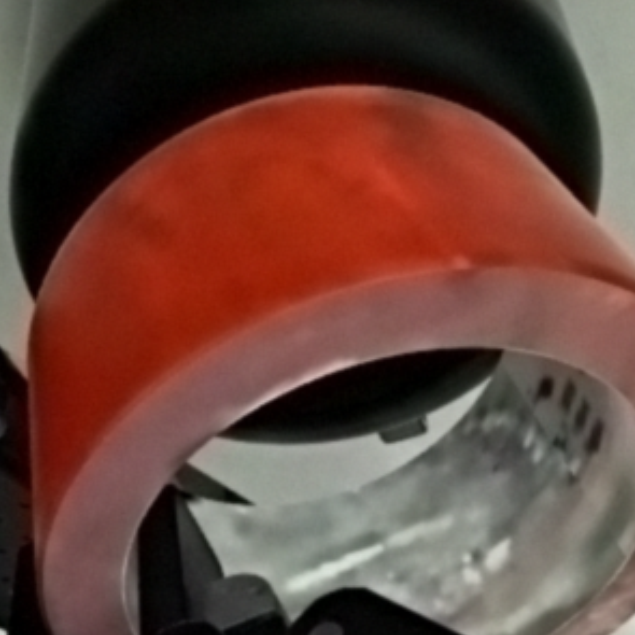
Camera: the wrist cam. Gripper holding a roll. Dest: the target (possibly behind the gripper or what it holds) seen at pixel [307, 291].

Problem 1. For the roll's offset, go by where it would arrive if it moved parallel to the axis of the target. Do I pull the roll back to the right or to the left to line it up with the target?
right
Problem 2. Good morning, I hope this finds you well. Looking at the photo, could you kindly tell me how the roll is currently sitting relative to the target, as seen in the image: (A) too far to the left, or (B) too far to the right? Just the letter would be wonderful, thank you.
A
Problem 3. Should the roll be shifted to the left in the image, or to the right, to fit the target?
It should be shifted to the right.
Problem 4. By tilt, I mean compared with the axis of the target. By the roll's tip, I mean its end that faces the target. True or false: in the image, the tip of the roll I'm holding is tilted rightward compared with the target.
False
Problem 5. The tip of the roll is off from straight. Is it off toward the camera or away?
away
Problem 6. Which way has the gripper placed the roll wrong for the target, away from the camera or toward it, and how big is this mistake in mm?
Toward the camera, 2 mm.
